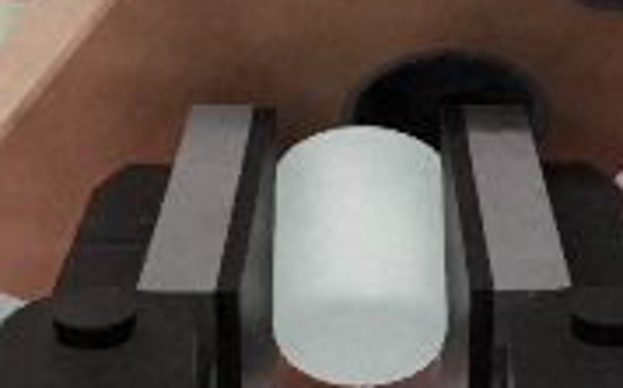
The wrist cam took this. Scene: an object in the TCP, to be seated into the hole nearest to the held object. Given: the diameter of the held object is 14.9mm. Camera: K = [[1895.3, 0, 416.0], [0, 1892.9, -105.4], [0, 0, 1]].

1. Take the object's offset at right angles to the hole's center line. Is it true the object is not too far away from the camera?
No

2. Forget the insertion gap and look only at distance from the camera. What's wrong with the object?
Too far from the camera.

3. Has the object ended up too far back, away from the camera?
Yes

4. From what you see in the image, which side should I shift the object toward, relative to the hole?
The right

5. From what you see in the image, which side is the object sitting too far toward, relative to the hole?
The left

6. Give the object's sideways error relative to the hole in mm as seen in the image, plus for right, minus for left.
-7.2 mm
